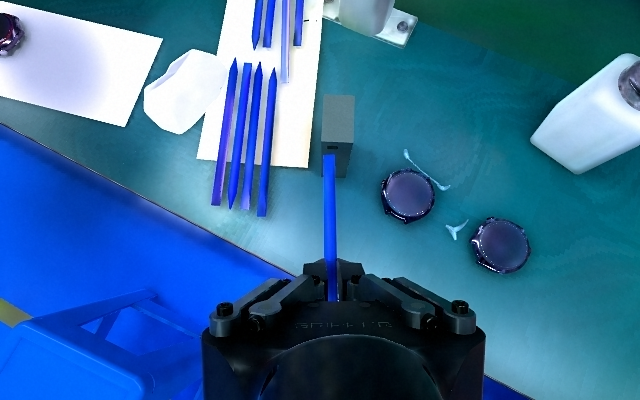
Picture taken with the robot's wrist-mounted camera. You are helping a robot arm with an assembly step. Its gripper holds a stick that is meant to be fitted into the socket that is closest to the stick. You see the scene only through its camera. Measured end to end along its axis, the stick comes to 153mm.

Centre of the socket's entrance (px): (331, 147)
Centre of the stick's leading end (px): (329, 154)
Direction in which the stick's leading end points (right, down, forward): [0.00, -0.94, 0.33]
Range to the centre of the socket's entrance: 26.4 cm
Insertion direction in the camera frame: [0.05, -0.97, 0.26]
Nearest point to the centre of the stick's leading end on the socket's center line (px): (331, 158)
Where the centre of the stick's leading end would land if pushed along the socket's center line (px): (329, 144)
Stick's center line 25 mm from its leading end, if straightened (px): (327, 188)
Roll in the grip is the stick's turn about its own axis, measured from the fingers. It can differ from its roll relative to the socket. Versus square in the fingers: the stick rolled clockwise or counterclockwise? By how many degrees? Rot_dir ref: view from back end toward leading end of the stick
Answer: Hard to tell from this view: probably between 17 deg clockwise and 23 deg counterclockwise. I'd look again from closer, or from another side.
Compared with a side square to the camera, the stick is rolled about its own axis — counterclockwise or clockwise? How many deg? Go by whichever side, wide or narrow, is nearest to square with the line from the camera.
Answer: Unclear from this view: probably between 1 deg clockwise and 40 deg counterclockwise. A closer look or another angle would help.
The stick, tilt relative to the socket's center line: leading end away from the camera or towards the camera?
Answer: Away
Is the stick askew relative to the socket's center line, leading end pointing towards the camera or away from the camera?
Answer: Away
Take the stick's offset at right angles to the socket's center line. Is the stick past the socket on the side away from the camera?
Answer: No
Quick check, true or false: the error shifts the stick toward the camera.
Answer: True
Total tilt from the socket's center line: 5 deg
